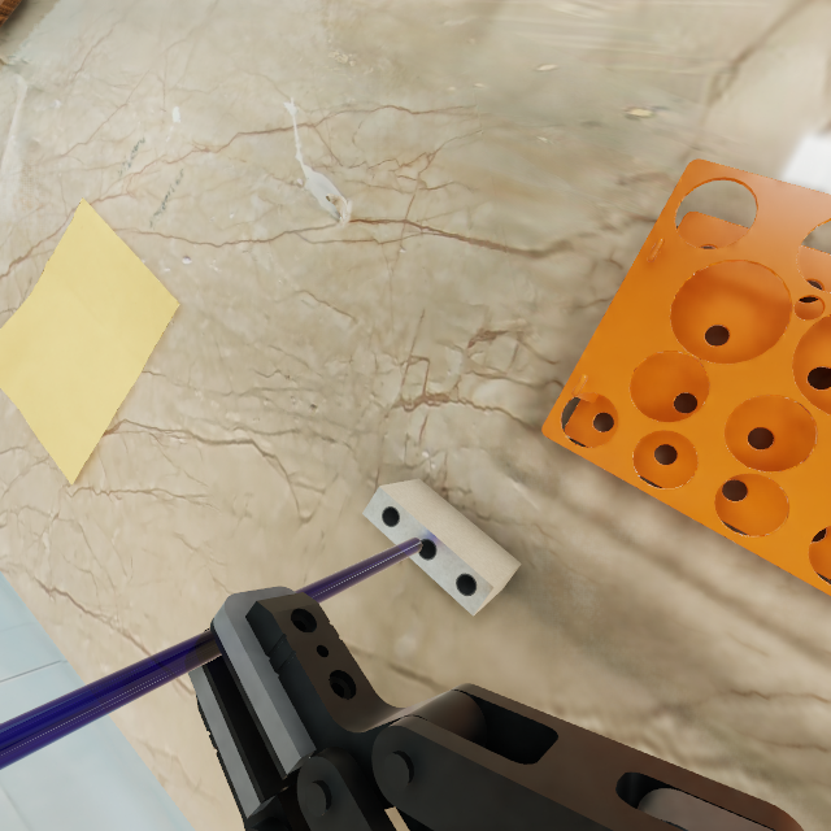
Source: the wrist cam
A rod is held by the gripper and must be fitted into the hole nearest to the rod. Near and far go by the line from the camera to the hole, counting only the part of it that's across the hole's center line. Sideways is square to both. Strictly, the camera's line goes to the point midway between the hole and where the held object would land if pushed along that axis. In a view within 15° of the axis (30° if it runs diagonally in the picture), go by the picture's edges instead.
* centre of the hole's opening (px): (427, 549)
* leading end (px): (417, 543)
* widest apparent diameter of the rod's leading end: 14 px
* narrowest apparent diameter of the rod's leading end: 12 px
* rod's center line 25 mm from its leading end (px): (388, 557)
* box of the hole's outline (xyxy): [418, 540, 435, 558]
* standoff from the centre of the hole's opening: 1 mm
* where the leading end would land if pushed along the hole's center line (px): (418, 543)

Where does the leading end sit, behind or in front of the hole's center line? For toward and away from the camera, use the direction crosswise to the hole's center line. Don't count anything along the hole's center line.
behind

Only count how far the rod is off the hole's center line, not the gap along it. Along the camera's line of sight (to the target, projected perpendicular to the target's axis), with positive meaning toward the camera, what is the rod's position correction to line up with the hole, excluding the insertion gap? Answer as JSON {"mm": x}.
{"mm": 2}

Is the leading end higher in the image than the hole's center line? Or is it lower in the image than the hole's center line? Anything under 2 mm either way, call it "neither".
higher

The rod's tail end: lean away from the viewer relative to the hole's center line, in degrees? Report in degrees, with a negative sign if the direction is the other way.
-0.7
